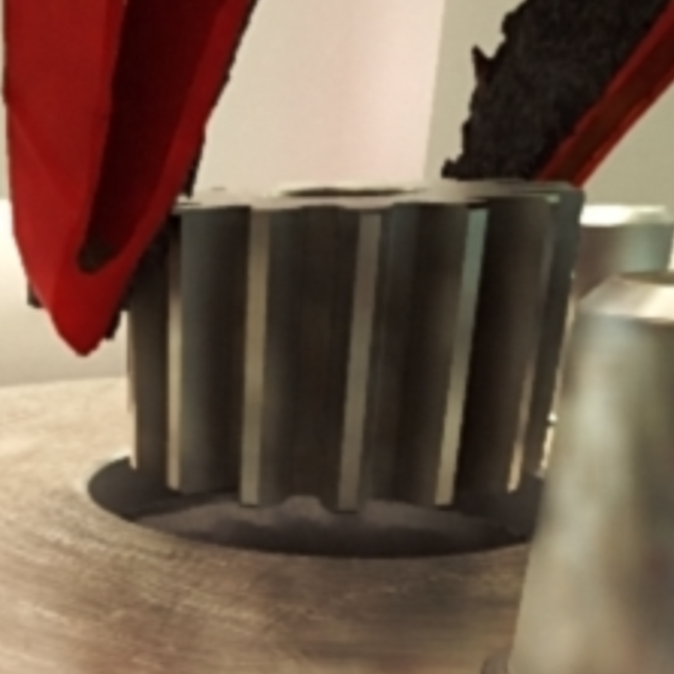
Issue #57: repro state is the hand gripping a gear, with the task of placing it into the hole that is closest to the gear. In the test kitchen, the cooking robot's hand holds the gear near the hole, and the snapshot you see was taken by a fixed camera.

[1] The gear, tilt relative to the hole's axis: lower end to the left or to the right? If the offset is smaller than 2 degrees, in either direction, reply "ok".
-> ok

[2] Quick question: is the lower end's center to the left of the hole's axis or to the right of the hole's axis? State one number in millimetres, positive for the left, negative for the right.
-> -0.3

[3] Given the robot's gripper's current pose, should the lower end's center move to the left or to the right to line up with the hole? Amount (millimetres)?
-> Left, 0.3 mm

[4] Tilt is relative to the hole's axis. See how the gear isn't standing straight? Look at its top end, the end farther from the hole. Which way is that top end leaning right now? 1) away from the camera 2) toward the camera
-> 2

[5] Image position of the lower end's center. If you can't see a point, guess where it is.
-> [327, 453]

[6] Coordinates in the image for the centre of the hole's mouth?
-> [321, 483]

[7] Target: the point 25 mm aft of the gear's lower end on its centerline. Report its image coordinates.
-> [345, 196]

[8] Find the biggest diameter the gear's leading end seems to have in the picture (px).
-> 411 px

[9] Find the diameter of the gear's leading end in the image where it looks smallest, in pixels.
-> 107 px

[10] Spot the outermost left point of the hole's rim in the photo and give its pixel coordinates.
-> [90, 471]

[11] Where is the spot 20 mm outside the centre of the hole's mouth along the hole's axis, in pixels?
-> [340, 285]

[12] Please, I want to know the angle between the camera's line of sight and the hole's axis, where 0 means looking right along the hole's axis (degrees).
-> 76 degrees

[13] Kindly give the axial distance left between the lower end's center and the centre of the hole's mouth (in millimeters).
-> 3.2 mm

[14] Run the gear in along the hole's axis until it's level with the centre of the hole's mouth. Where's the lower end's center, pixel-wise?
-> [324, 483]
